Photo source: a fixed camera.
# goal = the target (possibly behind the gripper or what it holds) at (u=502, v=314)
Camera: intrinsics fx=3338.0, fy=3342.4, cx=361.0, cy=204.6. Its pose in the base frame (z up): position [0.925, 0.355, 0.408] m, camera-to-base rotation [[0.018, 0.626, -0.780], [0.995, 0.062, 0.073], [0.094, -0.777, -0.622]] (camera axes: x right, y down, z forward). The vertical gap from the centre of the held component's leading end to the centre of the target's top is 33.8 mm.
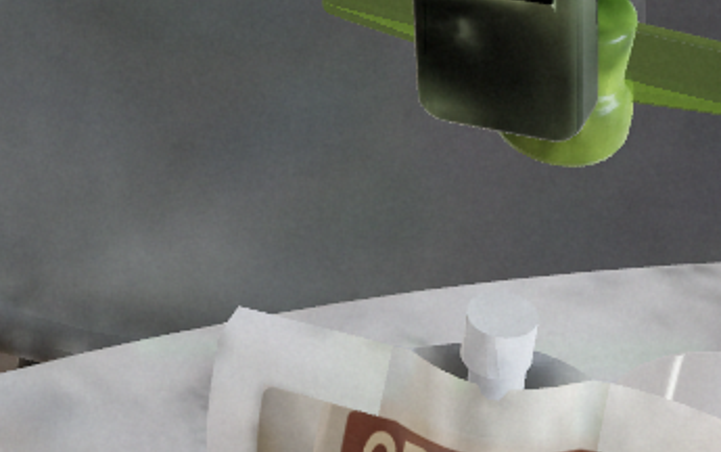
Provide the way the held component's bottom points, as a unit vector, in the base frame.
[-0.06, -0.06, -1.00]

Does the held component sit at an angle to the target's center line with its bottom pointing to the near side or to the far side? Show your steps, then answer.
Bottom at [555, 130]
10 mm back along its center line: [570, 71]
If it were straight, that would be at [565, 68]
The difference has a component of 2.1 px to the near side
At about 4.62 px/mm, that's 2.1 / 4.62 = 0.5 mm
Its back end leans asin(0.5 / 10) = 3° that way, so its bottom points to the far side
So: far side

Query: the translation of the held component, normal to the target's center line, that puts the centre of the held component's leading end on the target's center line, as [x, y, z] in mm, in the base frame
[-3.0, -2.5, 0.0]

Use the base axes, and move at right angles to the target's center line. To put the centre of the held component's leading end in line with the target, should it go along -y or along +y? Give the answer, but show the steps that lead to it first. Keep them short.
Move right ≈ -2.9 mm, along [0.16, 0.99, 0.00]
Move to the far side ≈ 2.5 mm, along [-0.99, 0.16, 0.00]
y: -2.9 × 0.99 + 2.5 × 0.16 = -2.5 mm
So: -y

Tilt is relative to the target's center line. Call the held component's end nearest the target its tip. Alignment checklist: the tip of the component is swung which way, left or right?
left

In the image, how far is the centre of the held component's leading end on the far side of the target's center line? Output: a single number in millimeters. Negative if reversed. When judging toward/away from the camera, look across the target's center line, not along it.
-2.5

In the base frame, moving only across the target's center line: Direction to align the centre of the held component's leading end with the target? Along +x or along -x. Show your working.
Move right ≈ -2.9 mm, along [0.16, 0.99, 0.00]
Move to the far side ≈ 2.5 mm, along [-0.99, 0.16, 0.00]
x: -2.9 × 0.16 + 2.5 × -0.99 = -2.9 mm
So: -x

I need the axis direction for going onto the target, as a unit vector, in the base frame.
[0.00, 0.00, -1.00]

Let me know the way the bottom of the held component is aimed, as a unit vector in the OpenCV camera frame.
[-0.16, 0.74, 0.66]

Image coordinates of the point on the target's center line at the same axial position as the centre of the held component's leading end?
[534, 115]

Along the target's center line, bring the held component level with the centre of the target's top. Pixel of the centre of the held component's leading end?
[522, 329]
